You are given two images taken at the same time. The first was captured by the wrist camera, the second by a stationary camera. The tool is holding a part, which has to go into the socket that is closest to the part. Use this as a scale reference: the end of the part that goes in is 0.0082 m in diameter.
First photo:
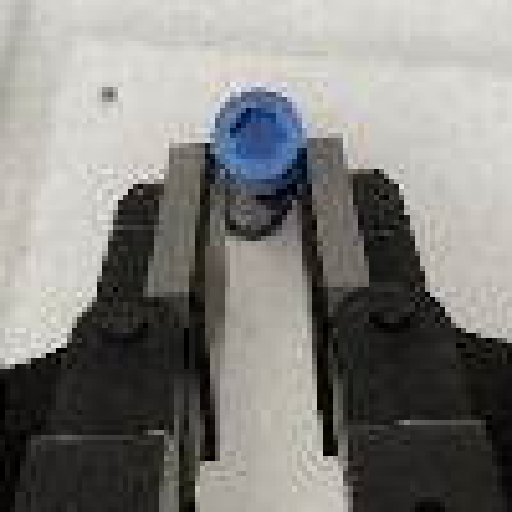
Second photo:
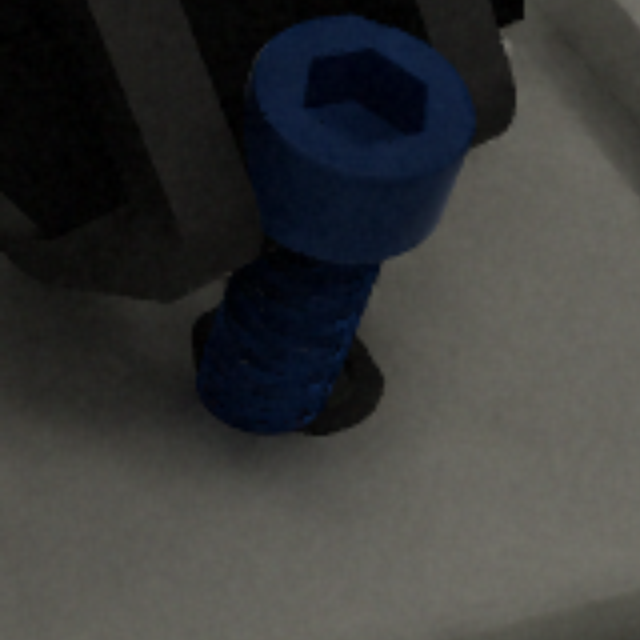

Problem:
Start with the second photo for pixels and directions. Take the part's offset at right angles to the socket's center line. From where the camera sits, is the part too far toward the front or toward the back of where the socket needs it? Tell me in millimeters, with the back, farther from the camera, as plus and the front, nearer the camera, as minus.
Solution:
-4.6 mm
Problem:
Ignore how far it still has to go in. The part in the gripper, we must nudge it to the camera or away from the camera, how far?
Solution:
Away from the camera, 4.6 mm.
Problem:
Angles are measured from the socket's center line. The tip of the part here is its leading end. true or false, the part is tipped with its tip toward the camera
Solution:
false
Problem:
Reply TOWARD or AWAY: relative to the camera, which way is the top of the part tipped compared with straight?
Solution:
TOWARD
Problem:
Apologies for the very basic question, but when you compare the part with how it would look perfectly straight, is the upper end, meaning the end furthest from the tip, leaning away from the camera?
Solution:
No
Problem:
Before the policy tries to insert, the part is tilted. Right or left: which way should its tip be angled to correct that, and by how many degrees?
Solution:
Left, 3 degrees
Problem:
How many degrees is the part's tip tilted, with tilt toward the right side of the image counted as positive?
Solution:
3°
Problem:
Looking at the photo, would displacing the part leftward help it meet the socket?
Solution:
No
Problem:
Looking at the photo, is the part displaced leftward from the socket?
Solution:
Yes
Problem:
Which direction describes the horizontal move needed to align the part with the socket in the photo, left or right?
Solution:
Right
